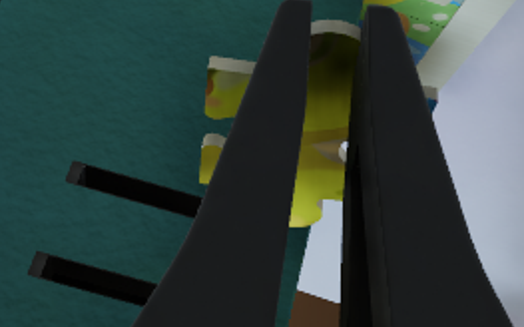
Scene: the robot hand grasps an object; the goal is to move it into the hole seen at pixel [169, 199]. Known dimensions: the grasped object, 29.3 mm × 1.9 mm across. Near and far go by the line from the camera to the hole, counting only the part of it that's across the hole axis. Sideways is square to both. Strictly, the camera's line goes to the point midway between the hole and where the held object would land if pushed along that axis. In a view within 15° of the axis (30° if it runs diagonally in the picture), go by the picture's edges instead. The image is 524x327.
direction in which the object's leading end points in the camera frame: [-0.16, 0.66, 0.73]
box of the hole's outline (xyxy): [76, 164, 260, 234]
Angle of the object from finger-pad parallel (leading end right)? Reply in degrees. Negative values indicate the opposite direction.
-3
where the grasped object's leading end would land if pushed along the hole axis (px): (279, 233)
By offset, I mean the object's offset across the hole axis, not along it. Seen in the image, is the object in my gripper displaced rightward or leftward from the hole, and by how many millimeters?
Rightward, 19.0 mm
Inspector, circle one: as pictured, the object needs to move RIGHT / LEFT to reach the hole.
Left
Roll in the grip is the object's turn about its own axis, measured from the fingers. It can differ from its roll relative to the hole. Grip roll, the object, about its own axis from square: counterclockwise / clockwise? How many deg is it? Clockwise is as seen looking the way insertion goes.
1° clockwise
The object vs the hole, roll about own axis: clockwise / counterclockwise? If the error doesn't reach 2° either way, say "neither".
counterclockwise
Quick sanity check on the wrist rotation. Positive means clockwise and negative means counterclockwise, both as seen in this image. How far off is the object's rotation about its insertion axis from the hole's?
-7°
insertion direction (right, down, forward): [-0.23, 0.48, 0.84]
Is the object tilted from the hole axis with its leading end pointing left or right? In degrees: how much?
8° right
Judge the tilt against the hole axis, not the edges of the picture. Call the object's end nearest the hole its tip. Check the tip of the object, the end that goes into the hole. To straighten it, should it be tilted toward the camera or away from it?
Away from it
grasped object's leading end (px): (288, 220)
